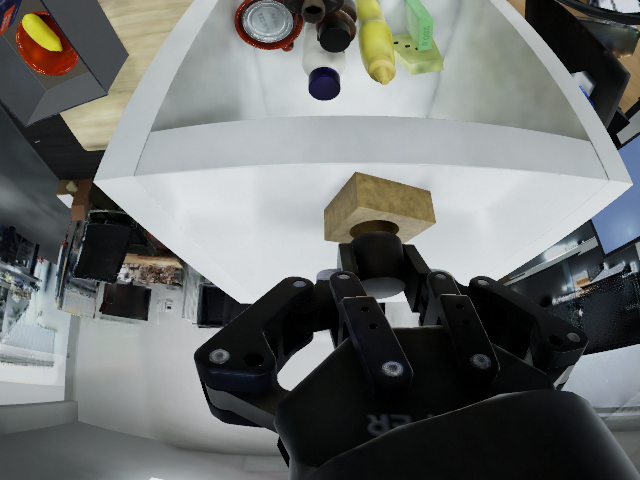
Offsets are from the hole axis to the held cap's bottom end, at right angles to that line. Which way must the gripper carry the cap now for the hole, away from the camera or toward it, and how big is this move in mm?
Away from the camera, 14 mm.

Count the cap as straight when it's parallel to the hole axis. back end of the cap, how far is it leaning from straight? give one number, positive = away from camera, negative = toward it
-11°

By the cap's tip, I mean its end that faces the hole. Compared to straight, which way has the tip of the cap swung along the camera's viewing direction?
Away from the camera
